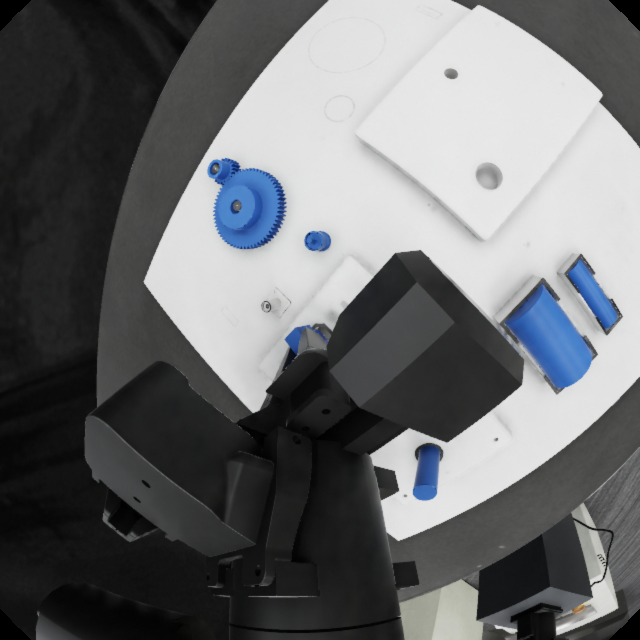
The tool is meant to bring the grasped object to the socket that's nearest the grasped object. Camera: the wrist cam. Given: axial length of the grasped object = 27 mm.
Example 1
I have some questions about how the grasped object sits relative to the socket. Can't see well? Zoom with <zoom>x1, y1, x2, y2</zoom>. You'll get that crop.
<zoom>280, 290, 380, 390</zoom>
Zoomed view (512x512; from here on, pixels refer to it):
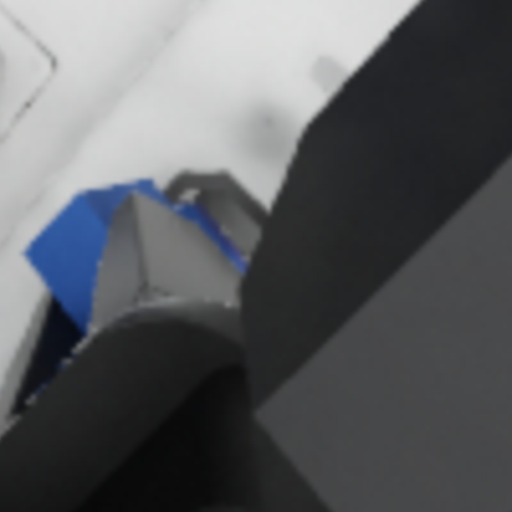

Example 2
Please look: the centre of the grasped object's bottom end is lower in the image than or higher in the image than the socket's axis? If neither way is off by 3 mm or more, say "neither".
neither

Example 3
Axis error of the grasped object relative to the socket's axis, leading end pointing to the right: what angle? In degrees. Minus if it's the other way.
+8

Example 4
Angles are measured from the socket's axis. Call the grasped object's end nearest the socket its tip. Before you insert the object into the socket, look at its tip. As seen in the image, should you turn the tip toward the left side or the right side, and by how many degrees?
The left side, 8 degrees

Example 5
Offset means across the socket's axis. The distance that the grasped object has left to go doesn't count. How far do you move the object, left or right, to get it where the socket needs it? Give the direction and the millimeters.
1 mm right

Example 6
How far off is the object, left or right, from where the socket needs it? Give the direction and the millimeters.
1 mm left

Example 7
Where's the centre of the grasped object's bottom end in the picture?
[210, 256]

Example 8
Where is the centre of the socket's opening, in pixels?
[230, 243]

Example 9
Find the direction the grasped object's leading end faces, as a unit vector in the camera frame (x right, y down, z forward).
[0.50, -0.09, 0.86]

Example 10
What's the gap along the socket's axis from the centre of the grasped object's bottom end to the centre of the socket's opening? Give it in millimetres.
3 mm

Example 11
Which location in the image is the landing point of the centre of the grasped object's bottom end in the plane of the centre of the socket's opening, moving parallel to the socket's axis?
[219, 249]
